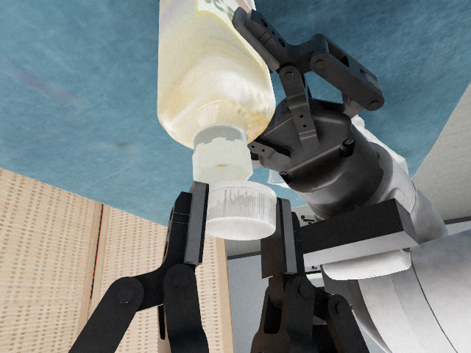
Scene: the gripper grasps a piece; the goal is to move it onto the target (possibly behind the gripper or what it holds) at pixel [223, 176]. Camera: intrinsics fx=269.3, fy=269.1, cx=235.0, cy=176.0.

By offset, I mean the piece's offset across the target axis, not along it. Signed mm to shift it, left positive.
7 mm

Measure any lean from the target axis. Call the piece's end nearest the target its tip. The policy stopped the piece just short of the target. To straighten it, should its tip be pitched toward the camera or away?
Its tip should be pitched toward the camera.

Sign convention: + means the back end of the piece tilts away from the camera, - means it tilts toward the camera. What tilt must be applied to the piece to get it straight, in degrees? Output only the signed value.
+3

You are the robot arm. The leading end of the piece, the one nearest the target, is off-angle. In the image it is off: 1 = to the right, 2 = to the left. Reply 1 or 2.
1
